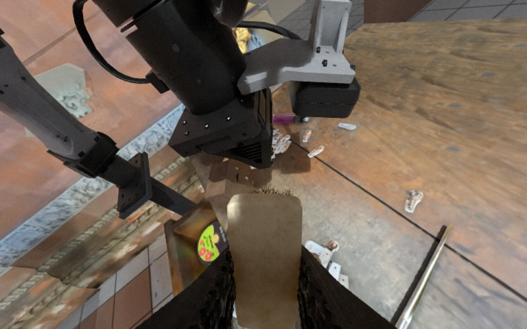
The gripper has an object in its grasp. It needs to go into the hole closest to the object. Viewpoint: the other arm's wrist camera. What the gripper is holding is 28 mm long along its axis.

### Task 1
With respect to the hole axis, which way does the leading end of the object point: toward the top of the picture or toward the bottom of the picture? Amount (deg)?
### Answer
Hard to tell from this view: probably between 31° up and 0°. A closer look or another angle would help.

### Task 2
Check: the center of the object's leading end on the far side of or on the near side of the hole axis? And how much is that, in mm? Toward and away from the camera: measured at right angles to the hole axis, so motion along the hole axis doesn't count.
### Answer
Can't tell exactly from this view: somewhere between 8.0 mm to the near side and 4.0 mm to the far side. A closer look or another angle would help.

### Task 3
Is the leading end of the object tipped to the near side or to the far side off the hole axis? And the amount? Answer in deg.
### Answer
Hard to tell from this view: probably between 21° to the near side and 9° to the far side. A closer look or another angle would help.

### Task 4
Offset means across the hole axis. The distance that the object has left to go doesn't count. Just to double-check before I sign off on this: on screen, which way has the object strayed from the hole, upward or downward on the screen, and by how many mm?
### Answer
Upward, 8.3 mm

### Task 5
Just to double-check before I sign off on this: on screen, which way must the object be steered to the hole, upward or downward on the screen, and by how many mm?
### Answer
Downward, 8.3 mm

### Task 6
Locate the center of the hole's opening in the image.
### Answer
[237, 177]

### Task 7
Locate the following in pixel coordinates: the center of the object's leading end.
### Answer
[251, 166]

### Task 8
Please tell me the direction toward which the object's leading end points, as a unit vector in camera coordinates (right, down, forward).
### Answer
[-0.96, 0.20, 0.21]

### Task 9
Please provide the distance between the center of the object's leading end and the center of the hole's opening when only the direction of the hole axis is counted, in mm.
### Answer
24.4

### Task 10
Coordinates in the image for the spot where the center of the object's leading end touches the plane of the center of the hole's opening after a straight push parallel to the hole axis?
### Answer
[233, 171]
